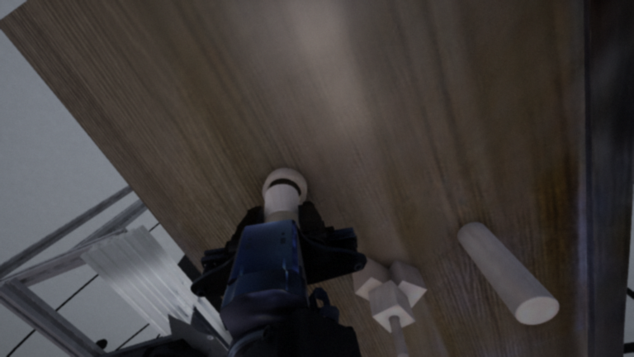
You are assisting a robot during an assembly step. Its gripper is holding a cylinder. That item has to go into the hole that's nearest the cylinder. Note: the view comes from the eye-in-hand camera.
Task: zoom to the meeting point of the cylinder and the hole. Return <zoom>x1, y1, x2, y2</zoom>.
<zoom>230, 140, 330, 240</zoom>
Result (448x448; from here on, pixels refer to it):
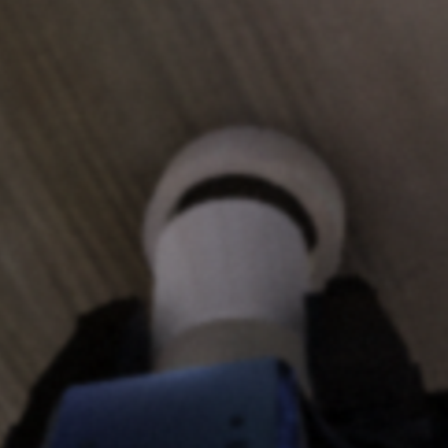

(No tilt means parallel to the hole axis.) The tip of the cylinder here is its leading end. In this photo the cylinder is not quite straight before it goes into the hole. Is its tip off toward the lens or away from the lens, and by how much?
Toward the lens, 11°

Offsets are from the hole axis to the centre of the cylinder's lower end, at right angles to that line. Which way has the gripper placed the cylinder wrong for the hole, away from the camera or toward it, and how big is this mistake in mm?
Toward the camera, 5.0 mm.

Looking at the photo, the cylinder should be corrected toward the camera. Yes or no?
No

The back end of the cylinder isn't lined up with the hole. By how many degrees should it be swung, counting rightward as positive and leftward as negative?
-13°

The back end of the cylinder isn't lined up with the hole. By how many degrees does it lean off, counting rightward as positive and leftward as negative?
+13°
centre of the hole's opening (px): x=240, y=245
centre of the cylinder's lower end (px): x=231, y=254
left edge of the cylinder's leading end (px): x=157, y=243
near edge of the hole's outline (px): x=262, y=178
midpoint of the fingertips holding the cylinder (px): x=234, y=338
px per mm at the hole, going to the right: 4.9
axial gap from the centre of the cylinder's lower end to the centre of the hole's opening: 13.4 mm
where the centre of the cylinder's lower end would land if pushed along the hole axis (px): x=242, y=223
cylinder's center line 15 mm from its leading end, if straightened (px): x=218, y=294
